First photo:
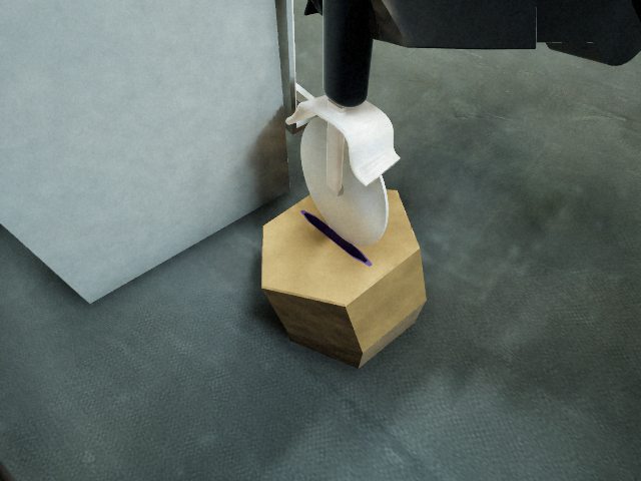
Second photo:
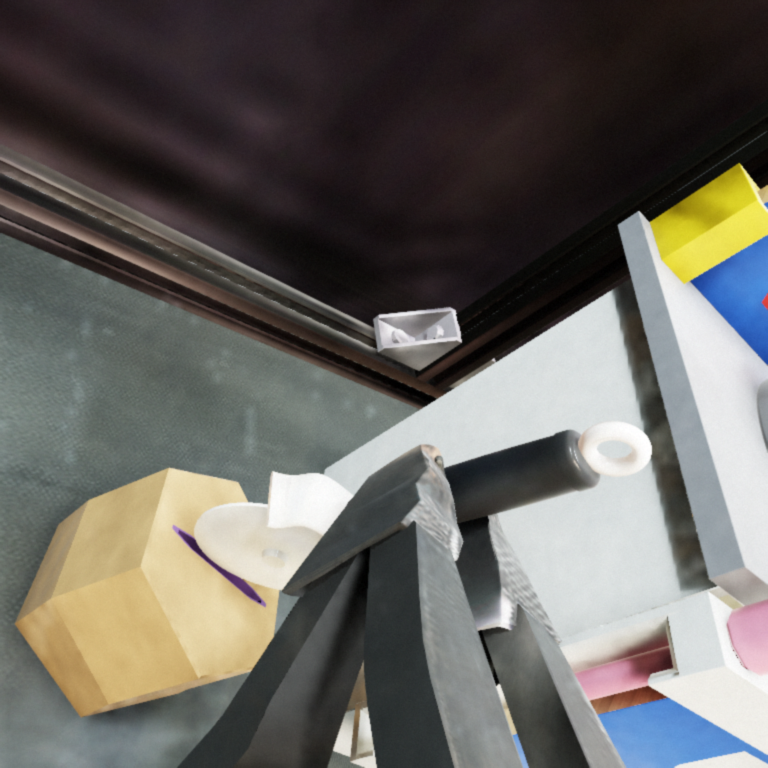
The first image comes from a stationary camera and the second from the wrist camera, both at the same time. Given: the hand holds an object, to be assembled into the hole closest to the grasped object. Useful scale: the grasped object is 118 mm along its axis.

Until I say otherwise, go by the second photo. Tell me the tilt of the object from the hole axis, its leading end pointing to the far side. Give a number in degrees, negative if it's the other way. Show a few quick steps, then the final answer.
If it were straight, the object would be seen about 56° from end-on
It's seen about 41° from end-on
Its rear end leans 56 - 41 = 15° to the near side, so its leading end points to the far side
Answer: +15

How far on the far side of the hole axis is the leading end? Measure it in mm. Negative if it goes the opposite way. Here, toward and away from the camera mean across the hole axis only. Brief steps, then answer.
The second photo: leading end at (222, 566), hole at (222, 568)
The first photo: leading end at (337, 232), hole at (332, 235)
Let g be the gap along the axis, d the offset away from the second photo's camera, and s the offset downward in the second photo
s ≈ -0.6 mm
In the second photo it looks 0.1 mm out along the axis: 0.82 g + 0.57 d = 0.1
In the first photo it looks 1.8 mm across the axis (right is positive): -0.91 d + 0.41 s = 1.8
Solving: g = 1.7 mm, d = -2.2 mm
Answer: -2.2

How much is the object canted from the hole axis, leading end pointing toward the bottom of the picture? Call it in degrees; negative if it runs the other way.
-2
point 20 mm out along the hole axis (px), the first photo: (317, 191)
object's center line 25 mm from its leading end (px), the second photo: (287, 547)
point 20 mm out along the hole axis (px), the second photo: (284, 547)
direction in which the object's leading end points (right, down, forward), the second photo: [-0.77, 0.32, 0.55]
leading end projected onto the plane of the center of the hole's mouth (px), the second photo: (216, 567)
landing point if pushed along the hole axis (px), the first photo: (338, 236)
